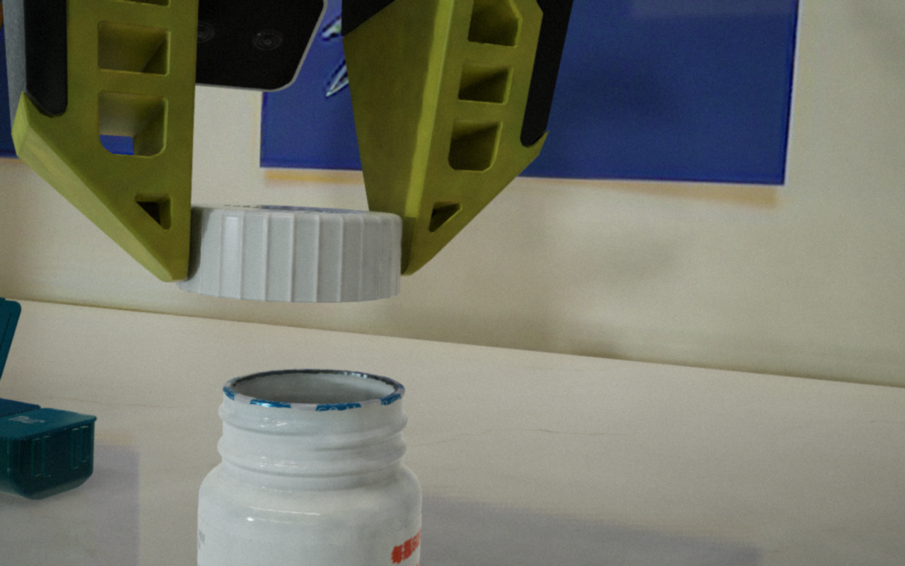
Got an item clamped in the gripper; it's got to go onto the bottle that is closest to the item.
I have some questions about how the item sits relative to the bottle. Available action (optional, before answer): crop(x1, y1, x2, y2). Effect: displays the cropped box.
crop(100, 120, 540, 560)
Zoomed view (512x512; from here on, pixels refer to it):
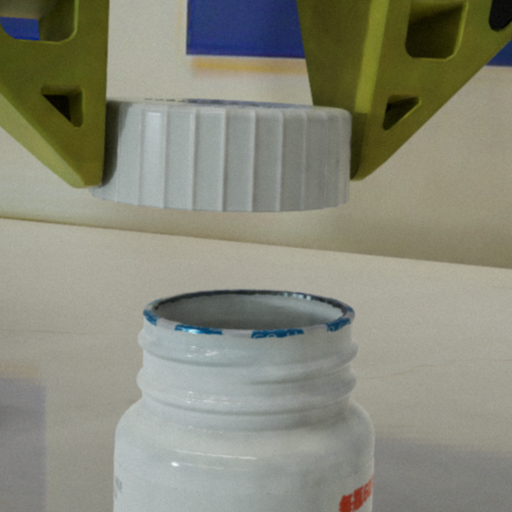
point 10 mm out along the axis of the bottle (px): (252, 249)
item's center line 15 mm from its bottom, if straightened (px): (223, 104)
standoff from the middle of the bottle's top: 19.1 mm
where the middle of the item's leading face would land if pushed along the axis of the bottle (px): (218, 310)
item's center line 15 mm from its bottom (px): (224, 105)
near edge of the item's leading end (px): (218, 212)
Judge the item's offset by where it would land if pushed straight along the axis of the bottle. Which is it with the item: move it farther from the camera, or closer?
Move it farther from the camera, 2.1 mm.
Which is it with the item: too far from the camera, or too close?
Too close to the camera, 2.1 mm.
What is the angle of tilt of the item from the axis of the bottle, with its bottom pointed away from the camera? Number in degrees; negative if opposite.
1
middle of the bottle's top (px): (250, 307)
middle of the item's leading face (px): (221, 196)
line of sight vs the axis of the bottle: 78 degrees
